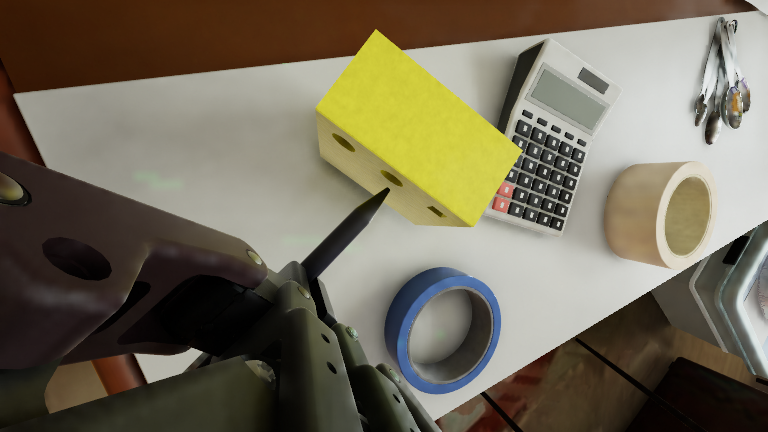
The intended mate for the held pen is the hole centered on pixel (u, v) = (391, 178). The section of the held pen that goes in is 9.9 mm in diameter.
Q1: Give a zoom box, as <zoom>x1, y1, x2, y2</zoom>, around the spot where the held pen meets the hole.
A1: <zoom>310, 130, 440, 260</zoom>
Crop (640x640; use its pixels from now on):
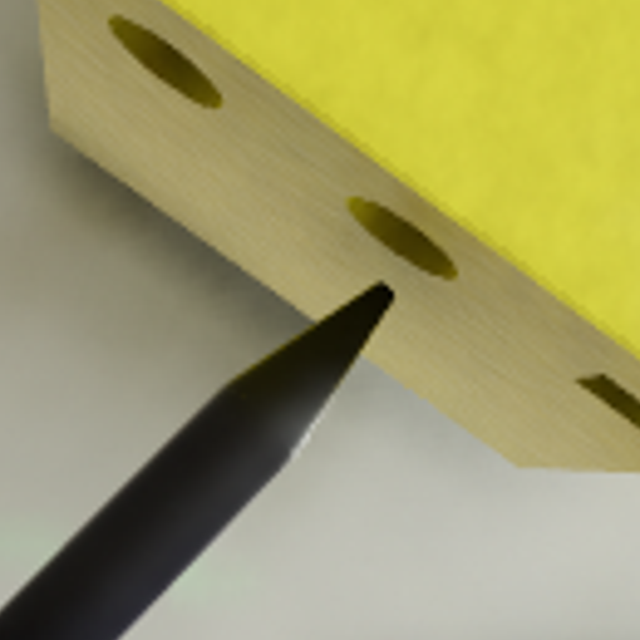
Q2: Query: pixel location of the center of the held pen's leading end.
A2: (386, 290)
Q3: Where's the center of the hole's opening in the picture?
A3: (401, 238)
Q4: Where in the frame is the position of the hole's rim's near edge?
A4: (411, 224)
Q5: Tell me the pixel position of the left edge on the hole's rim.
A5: (345, 199)
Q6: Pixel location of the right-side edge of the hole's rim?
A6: (457, 278)
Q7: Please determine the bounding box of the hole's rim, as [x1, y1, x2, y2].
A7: [345, 196, 458, 279]
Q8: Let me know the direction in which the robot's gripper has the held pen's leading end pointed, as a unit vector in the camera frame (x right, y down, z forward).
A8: [0.66, -0.70, 0.27]
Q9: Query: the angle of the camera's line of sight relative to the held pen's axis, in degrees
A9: 70.0
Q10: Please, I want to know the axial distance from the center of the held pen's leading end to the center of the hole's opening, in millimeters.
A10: 2.3
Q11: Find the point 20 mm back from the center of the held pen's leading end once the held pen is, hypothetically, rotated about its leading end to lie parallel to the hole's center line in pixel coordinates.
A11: (272, 453)
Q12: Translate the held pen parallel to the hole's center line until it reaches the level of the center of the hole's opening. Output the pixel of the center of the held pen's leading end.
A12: (399, 271)
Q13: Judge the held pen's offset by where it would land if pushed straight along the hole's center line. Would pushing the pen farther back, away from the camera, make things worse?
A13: Yes
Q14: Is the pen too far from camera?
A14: Yes
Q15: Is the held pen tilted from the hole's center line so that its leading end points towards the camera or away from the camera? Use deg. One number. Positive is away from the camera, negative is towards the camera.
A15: 8.2
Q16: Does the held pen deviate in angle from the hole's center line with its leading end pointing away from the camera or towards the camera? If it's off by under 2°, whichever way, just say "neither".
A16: away
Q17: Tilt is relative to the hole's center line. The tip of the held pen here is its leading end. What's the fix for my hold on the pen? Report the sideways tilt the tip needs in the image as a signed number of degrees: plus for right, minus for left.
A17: -9.0°
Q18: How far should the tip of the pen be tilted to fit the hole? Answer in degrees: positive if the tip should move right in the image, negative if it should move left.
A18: -9.0°
